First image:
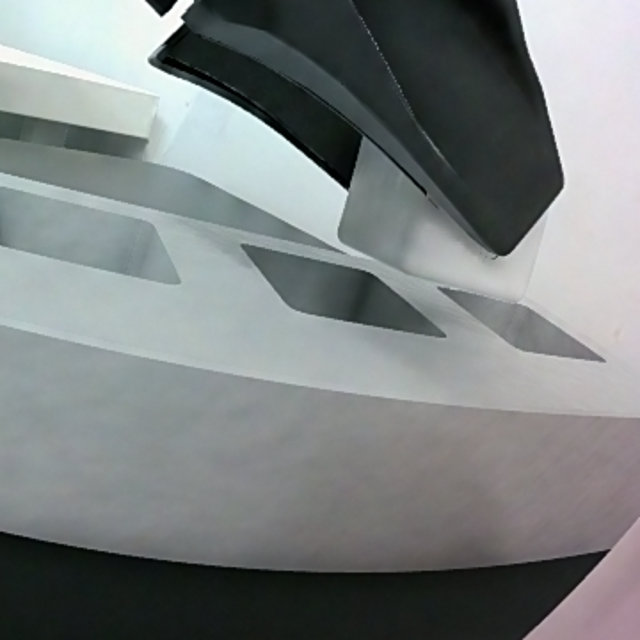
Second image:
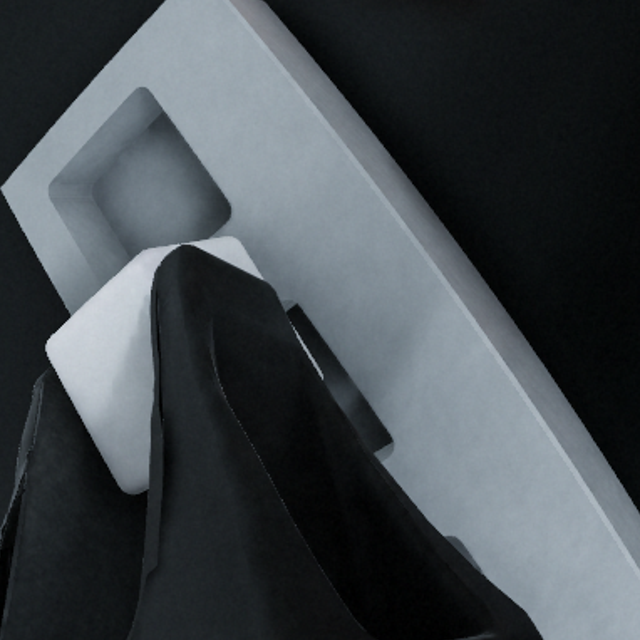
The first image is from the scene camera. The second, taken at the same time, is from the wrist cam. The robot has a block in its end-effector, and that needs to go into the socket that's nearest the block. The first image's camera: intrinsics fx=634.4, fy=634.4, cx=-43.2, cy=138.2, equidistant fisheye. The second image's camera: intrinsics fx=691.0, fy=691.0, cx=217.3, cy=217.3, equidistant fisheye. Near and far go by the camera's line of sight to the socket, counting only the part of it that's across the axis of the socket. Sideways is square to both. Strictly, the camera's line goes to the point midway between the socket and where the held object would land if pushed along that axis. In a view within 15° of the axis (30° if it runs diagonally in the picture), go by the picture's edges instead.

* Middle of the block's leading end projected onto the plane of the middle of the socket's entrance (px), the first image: [410, 308]
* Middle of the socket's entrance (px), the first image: [338, 288]
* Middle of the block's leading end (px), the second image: [226, 348]
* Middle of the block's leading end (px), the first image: [423, 274]
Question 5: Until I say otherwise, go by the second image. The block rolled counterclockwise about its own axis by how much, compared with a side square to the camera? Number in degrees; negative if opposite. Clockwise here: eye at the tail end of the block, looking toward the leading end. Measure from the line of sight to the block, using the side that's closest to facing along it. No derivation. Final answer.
12
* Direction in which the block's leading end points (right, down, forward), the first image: [-0.25, 0.96, 0.08]
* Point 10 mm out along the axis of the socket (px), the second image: [252, 434]
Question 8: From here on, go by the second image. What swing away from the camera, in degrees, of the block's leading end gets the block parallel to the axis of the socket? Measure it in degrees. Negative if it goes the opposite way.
6
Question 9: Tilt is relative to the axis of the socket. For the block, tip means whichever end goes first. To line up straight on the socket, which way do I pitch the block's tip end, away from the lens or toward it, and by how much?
Away from the lens, 6°
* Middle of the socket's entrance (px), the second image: [275, 420]
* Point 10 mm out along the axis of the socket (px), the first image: [355, 241]
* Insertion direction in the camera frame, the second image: [0.49, -0.02, 0.87]
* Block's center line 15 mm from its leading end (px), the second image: [177, 366]
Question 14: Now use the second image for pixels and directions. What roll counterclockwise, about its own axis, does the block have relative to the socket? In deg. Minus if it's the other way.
-2
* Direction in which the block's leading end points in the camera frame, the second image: [0.58, -0.06, 0.81]
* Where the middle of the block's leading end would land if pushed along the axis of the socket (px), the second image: [243, 341]
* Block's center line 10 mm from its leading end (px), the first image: [438, 225]
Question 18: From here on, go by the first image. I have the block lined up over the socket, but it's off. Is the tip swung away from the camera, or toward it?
Toward the camera.
